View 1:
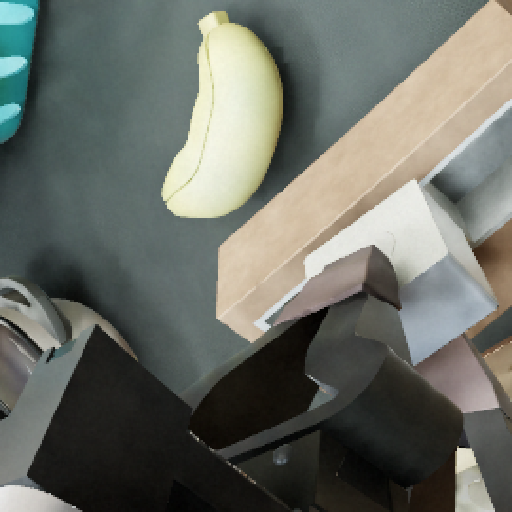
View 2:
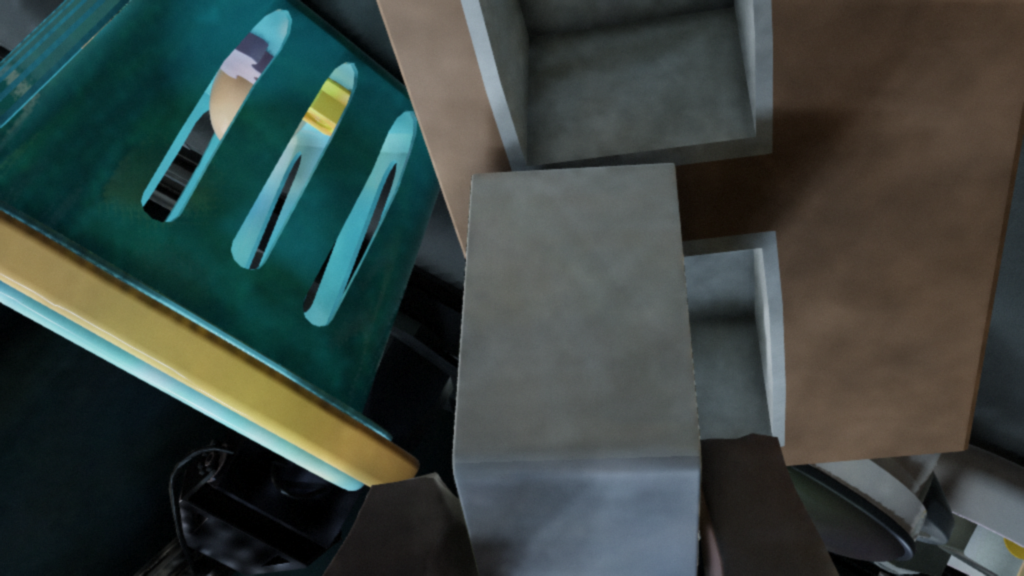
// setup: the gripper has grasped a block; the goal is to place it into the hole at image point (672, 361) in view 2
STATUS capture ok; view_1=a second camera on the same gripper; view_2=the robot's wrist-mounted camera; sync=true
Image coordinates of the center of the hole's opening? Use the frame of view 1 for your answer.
[345, 303]
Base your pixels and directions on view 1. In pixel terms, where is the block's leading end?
[382, 243]
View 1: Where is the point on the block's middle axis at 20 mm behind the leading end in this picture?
[396, 285]
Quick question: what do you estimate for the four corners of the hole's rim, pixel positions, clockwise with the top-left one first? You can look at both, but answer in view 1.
[262, 320], [367, 233], [428, 282], [326, 364]
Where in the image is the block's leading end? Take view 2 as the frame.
[582, 277]
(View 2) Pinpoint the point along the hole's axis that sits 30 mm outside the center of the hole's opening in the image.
[690, 572]
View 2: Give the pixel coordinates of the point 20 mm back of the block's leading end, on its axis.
[584, 420]
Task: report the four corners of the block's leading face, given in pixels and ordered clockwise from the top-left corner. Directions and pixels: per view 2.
[471, 166], [674, 155], [673, 369], [508, 375]
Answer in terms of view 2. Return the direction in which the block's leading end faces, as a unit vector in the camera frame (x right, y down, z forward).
[0.03, -0.76, 0.65]
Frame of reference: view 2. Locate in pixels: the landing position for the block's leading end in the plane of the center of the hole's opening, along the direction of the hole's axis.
[581, 260]
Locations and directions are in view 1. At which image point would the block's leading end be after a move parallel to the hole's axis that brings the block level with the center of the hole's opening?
[381, 238]
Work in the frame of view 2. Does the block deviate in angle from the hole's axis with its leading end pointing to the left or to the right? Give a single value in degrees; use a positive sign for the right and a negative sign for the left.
0
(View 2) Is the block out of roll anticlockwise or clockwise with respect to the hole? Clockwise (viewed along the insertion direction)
Clockwise
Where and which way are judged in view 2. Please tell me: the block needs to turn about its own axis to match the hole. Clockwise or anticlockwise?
Anticlockwise
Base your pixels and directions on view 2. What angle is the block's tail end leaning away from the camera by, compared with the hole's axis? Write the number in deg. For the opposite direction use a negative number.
0
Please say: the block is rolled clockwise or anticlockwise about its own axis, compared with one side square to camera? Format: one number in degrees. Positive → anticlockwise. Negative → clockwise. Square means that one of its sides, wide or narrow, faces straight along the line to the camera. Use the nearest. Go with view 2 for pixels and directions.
3
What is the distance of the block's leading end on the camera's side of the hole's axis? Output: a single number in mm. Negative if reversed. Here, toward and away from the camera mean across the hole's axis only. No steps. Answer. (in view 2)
21.1
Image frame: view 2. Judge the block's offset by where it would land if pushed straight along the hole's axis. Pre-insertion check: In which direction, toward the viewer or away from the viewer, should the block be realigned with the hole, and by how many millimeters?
Away from the viewer, 21.1 mm
